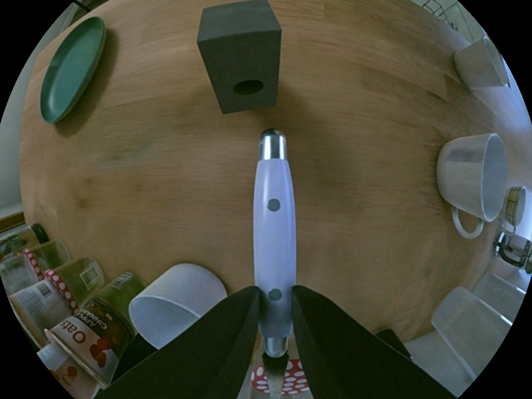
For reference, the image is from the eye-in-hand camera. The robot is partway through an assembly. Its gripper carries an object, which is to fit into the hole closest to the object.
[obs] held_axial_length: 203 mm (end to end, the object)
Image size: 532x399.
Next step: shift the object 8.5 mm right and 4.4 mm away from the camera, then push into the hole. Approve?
No. That move goes the wrong way. Swing the object's tail end 7° right and 3° away from the camera, pivoting on its leading end. Shift the object 8.5 mm left and 4.4 mm away from the camera. Then slide it straight in.
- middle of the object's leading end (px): (271, 129)
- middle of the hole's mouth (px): (248, 87)
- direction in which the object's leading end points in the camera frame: [-0.01, -0.98, 0.21]
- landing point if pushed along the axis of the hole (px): (262, 80)
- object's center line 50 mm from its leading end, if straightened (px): (290, 235)
